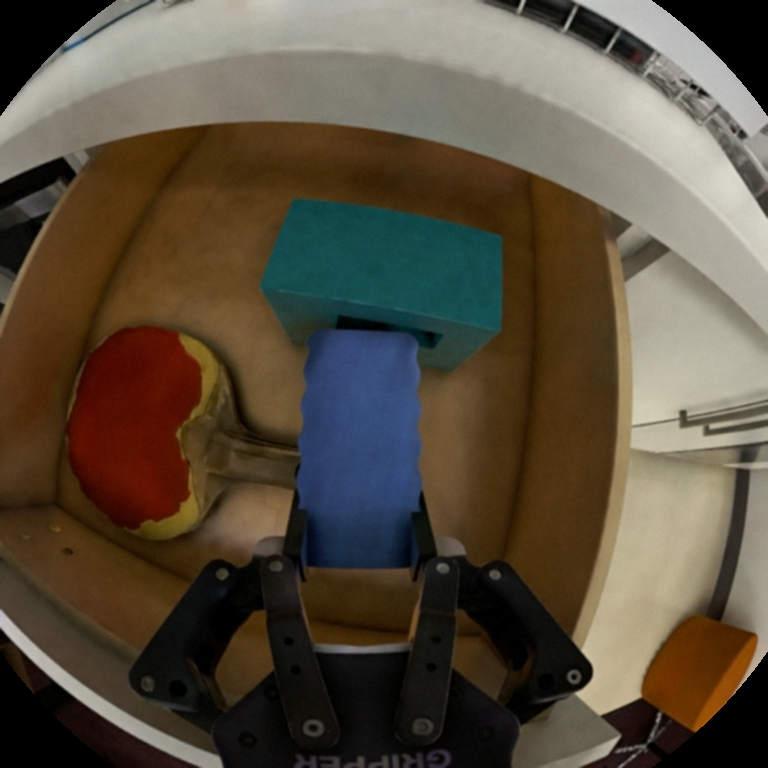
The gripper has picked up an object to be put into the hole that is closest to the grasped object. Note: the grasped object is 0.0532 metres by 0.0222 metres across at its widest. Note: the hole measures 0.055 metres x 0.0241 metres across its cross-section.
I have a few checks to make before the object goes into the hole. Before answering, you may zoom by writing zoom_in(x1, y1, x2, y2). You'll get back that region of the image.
zoom_in(150, 220, 580, 650)
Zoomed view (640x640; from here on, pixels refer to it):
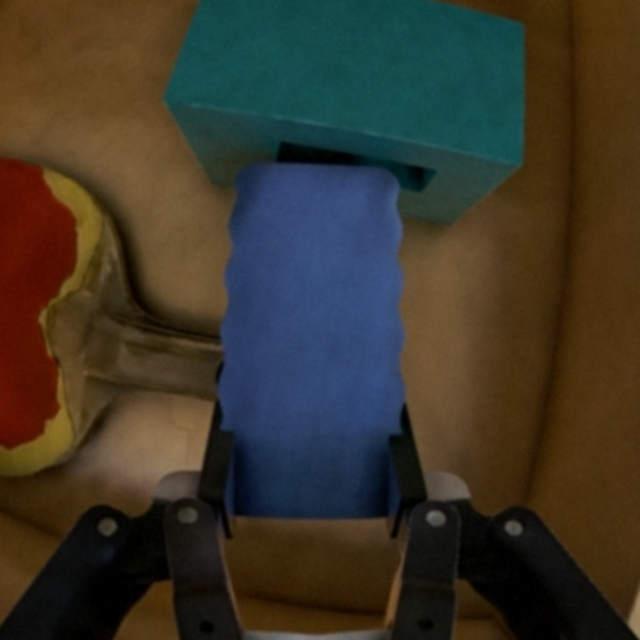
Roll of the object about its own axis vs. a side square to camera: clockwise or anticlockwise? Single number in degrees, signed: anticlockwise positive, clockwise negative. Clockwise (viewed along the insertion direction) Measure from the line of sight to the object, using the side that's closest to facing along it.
-1
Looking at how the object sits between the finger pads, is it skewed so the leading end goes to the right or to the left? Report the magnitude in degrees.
0°
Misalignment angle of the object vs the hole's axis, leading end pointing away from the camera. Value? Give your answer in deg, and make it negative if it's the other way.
6
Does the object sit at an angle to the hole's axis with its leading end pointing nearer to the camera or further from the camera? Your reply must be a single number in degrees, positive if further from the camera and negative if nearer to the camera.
6
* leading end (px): [315, 177]
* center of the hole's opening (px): [351, 167]
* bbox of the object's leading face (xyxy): [245, 159, 387, 193]
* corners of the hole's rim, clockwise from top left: [270, 139], [438, 170], [421, 192], [275, 166]
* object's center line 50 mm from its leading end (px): [311, 326]
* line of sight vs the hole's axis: 69°
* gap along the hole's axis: 6 mm
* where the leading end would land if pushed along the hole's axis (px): [319, 159]
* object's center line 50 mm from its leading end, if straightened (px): [288, 325]
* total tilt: 10°
